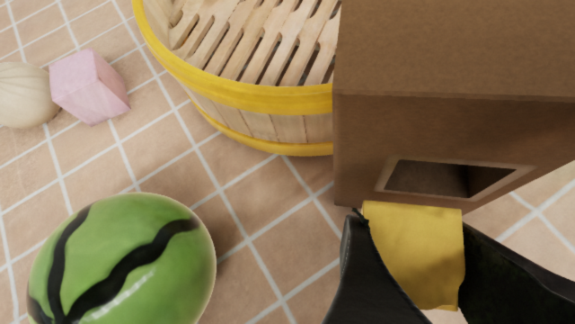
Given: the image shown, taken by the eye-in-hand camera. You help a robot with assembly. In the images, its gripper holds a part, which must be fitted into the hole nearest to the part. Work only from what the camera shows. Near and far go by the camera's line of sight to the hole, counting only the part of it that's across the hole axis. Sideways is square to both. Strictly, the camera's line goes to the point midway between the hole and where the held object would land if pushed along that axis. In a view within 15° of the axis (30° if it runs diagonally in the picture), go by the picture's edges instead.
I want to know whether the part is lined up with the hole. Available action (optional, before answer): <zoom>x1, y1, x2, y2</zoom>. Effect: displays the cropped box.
<zoom>265, 14, 575, 324</zoom>
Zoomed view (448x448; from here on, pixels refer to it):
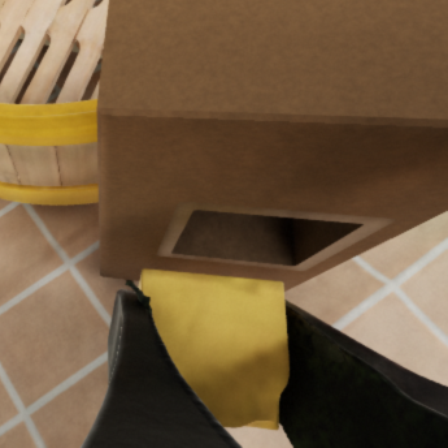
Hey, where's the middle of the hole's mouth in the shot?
(250, 241)
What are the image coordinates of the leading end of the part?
(199, 284)
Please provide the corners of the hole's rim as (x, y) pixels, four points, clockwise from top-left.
(193, 209), (366, 223), (295, 266), (170, 253)
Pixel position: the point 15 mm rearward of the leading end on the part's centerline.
(198, 337)
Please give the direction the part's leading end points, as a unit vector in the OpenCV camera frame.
[0.13, -0.95, 0.29]
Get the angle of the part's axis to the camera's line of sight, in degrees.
80 degrees
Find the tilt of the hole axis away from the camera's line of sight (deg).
71 degrees
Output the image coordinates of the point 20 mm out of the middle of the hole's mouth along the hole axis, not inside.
(253, 315)
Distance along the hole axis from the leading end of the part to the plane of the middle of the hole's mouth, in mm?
10.7 mm
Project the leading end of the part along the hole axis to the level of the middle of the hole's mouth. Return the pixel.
(199, 249)
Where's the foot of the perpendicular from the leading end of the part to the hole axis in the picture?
(252, 280)
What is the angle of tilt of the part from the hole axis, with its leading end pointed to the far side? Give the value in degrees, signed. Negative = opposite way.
-4
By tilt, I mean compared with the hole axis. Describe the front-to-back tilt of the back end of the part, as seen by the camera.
Leaning away from the camera
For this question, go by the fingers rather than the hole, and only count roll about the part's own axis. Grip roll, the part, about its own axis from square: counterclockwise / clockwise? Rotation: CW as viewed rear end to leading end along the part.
counterclockwise
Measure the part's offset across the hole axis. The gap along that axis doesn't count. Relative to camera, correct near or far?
Near
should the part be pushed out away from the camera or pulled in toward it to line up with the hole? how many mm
pulled in toward the camera, 8.4 mm
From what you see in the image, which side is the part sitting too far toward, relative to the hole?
The left
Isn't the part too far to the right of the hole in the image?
No
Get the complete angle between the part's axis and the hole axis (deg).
4 degrees
